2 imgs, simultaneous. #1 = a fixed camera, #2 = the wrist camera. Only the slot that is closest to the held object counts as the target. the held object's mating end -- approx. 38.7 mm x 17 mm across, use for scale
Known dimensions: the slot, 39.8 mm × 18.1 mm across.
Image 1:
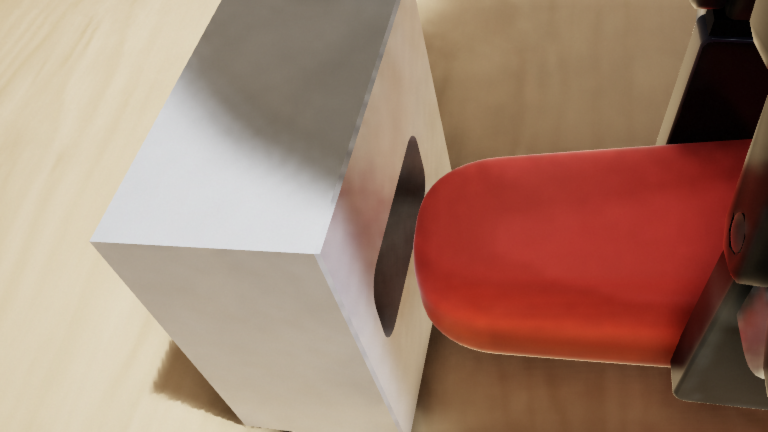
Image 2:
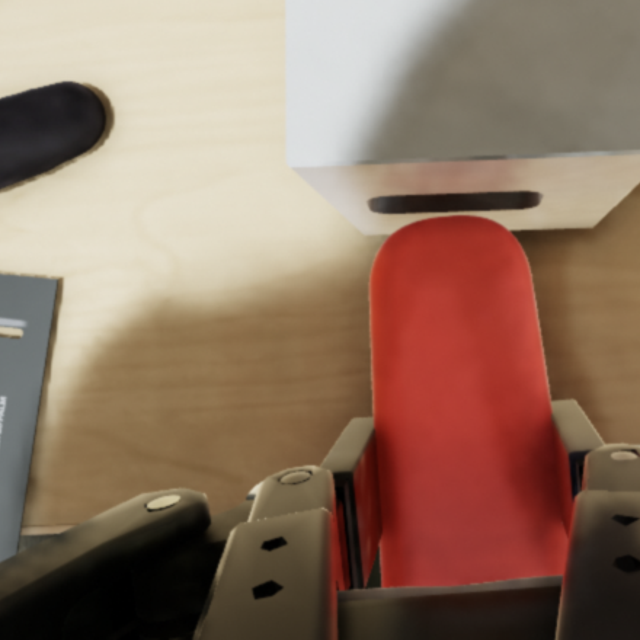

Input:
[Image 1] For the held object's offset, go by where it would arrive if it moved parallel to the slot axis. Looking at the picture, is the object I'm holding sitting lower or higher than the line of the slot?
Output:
lower
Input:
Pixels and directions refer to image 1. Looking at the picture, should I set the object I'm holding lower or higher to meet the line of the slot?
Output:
higher
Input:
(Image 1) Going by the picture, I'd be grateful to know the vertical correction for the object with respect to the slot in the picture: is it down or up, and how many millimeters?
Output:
Up, 3.3 mm
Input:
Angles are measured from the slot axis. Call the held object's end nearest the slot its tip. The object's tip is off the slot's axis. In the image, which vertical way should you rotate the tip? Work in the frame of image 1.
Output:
Up
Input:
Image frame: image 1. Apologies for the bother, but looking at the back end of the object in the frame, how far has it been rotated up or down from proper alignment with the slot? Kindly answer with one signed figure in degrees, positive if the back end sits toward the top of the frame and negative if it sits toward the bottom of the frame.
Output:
+3°
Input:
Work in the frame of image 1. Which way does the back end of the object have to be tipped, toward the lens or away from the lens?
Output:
Toward the lens
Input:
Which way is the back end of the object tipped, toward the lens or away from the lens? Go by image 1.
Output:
Away from the lens
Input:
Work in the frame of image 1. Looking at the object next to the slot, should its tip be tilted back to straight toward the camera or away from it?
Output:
Its tip should be tilted back away from the camera.
